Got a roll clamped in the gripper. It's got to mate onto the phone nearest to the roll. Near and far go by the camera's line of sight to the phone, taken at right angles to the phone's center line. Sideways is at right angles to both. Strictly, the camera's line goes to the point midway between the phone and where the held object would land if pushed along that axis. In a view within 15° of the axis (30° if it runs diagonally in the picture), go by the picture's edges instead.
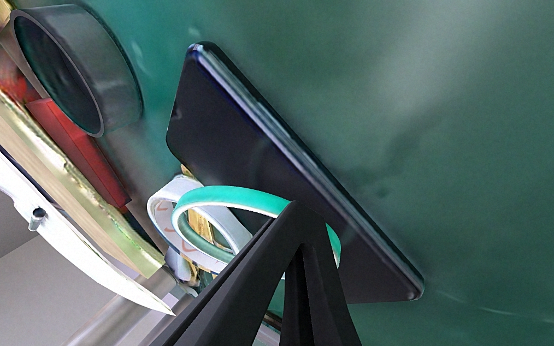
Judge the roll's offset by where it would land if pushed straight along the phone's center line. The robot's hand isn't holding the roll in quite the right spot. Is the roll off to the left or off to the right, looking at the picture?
It's off to the right.
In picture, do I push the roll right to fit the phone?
No
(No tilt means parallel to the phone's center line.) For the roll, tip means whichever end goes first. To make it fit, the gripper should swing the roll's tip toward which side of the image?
Right
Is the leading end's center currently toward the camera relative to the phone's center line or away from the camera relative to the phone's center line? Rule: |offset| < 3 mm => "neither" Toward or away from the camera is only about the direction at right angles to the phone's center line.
neither
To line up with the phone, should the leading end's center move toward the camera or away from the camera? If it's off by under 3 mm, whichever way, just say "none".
none
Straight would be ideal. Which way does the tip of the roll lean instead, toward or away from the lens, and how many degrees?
Toward the lens, 4.7°
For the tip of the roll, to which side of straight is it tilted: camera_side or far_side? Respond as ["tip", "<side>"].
["tip", "camera_side"]
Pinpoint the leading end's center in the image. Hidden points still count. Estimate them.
(256, 237)
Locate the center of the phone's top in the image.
(275, 211)
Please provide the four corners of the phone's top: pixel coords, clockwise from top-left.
(188, 33), (430, 301), (322, 306), (162, 145)
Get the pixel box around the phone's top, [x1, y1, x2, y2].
[162, 33, 430, 306]
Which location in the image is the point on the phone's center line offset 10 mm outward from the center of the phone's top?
(265, 222)
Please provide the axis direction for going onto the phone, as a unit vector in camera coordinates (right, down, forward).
[0.54, -0.62, 0.58]
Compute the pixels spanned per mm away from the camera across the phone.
1.1
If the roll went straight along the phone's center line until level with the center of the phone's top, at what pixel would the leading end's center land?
(276, 213)
